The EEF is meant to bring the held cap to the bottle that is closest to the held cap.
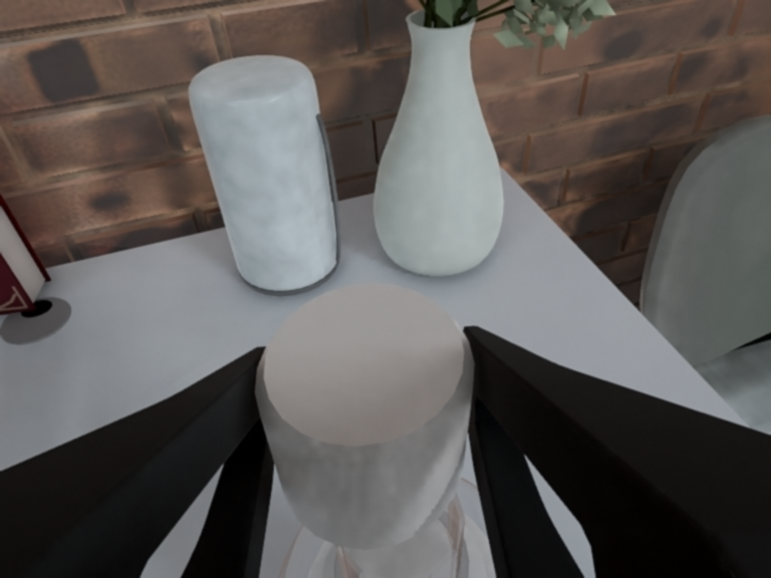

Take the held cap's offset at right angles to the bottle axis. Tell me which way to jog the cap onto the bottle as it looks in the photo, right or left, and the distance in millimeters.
Right, 4.1 millimeters
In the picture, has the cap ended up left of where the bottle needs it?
Yes
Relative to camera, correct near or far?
Far
